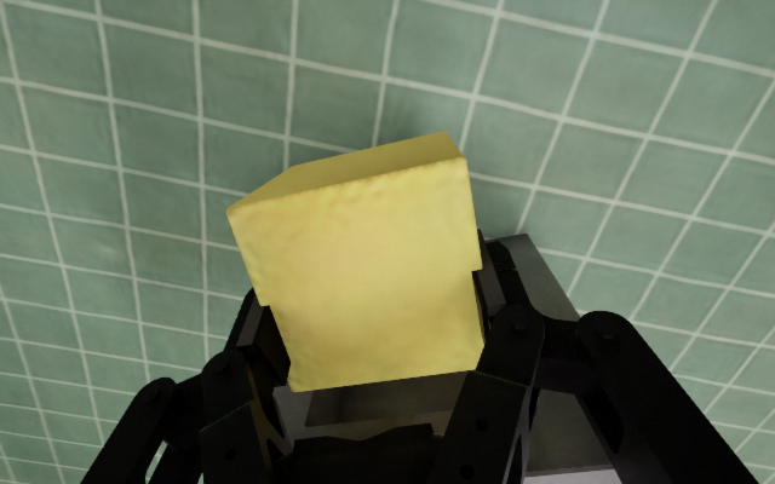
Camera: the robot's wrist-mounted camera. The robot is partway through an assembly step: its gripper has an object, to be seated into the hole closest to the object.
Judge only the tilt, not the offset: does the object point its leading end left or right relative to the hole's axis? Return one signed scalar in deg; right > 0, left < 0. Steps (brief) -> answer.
Leading end at x=395, y=325
50 mm back along its center line: x=368, y=214
If it were straight, that would be at x=366, y=219
The difference has a component of 3.6 px right
At about 2.69 px/mm, that's 3.6 / 2.69 = 1.3 mm
Its rear end leans asin(1.3 / 50) = 1° that way, so its leading end points left
Final answer: -1

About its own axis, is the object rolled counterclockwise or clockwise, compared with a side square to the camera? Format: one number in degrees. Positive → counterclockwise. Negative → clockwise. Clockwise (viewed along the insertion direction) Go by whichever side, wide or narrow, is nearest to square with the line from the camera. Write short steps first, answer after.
Across its leading end, its midline runs from x=314, y=337 to x=481, y=312
Square to the camera, that would run from x=311, y=345 to x=477, y=305
So it's rolled about 10° clockwise
Final answer: -10

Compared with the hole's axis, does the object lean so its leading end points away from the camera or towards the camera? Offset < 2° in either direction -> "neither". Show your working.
Leading end at x=395, y=325
50 mm back along its center line: x=368, y=214
If it were straight, that would be at x=366, y=219
The difference has a component of 5.0 px away from the camera
At about 1.0 px/mm, that's 5.0 / 1.0 = 5.0 mm
Its rear end leans asin(5.0 / 50) = 6° that way, so its leading end points towards the camera
Final answer: towards
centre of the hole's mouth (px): x=401, y=348
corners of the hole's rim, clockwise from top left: x=334, y=312, x=472, y=290, x=503, y=403, x=303, y=427
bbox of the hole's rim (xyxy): [303, 290, 503, 427]
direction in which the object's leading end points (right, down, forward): [0.21, 0.91, 0.35]
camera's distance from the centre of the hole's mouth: 17.7 cm

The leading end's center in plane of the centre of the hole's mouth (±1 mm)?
no
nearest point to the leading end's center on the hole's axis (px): x=394, y=324
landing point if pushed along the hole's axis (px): x=401, y=349
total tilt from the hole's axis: 6°
